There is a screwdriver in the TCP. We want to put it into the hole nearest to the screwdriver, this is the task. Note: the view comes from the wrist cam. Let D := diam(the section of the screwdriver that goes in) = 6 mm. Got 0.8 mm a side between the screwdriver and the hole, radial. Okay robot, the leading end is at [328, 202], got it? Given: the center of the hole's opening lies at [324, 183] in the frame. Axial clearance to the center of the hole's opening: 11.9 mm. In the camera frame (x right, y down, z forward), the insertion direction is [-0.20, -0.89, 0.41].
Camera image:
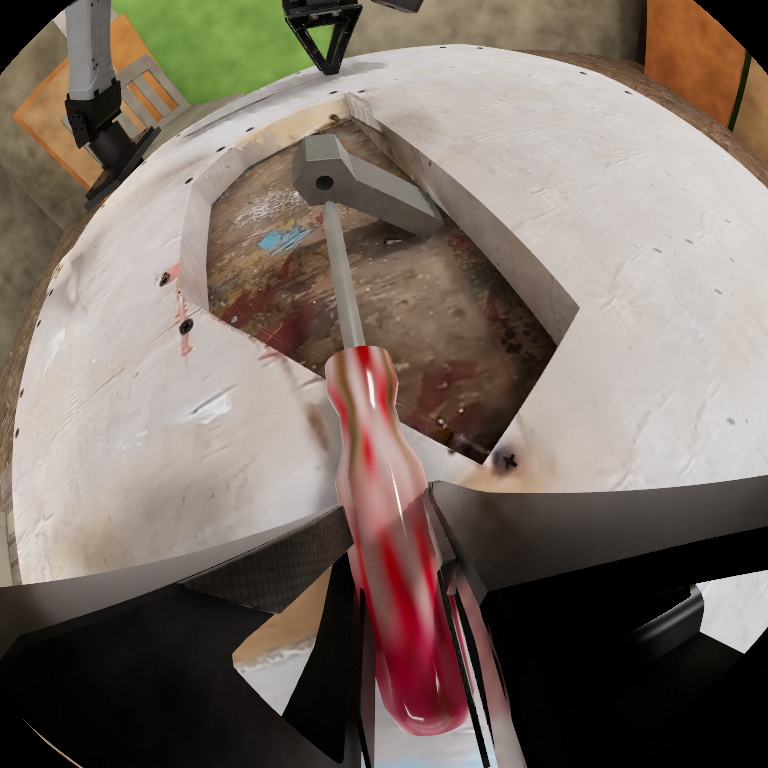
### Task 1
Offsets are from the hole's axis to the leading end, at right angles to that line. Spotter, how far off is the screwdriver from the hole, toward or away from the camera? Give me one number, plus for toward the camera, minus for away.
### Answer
-2.6 mm
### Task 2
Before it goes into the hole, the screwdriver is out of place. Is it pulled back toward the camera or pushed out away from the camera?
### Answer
Pushed out
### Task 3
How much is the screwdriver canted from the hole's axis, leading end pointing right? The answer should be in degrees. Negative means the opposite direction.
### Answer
0.2
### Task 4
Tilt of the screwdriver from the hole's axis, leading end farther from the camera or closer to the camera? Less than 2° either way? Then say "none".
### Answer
none
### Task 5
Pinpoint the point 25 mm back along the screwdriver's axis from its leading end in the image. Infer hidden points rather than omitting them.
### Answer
[335, 241]
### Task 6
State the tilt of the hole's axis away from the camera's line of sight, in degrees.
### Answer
30.4
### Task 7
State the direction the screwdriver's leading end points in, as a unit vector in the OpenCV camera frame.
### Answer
[-0.20, -0.89, 0.40]
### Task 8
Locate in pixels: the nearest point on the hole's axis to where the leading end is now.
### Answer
[327, 197]
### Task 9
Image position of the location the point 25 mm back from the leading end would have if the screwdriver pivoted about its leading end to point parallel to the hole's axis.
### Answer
[335, 241]
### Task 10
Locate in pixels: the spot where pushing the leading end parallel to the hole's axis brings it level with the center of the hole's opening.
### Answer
[326, 187]
